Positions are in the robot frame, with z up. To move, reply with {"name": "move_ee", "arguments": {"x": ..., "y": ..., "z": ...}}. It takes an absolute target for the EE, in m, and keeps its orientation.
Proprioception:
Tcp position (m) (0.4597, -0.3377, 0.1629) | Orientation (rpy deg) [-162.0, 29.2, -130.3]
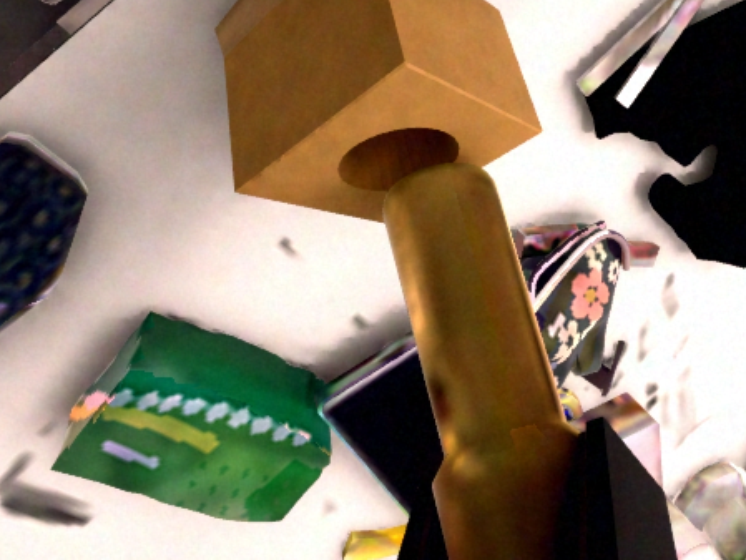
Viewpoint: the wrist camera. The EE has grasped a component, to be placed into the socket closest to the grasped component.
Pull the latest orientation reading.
[-162.0, 29.2, -130.3]
